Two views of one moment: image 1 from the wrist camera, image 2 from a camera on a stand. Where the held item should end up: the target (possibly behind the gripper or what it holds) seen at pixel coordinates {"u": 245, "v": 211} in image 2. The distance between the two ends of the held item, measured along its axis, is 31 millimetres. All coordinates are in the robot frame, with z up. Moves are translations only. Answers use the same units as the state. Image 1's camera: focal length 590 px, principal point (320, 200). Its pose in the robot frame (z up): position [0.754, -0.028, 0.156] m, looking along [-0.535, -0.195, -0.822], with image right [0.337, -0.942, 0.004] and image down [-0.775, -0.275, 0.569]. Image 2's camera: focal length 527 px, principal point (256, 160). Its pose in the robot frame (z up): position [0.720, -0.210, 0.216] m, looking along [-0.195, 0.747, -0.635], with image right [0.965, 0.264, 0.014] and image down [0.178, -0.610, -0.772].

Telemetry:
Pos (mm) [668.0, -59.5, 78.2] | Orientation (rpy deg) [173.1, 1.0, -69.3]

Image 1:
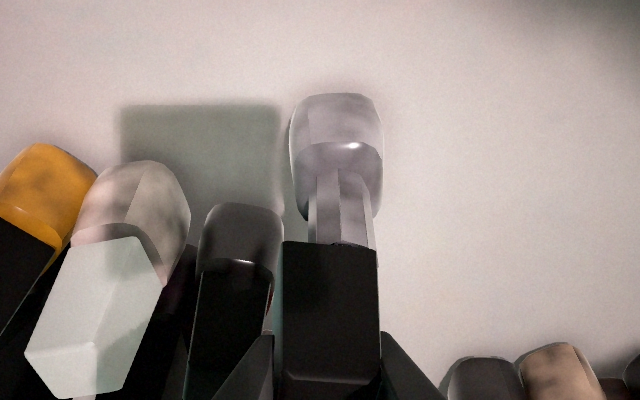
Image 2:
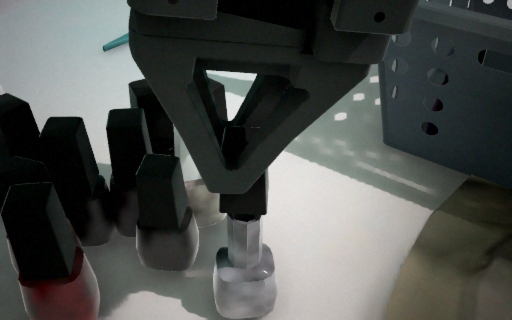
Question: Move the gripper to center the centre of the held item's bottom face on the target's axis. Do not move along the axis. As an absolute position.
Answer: [669.5, -63.5, 78.2]
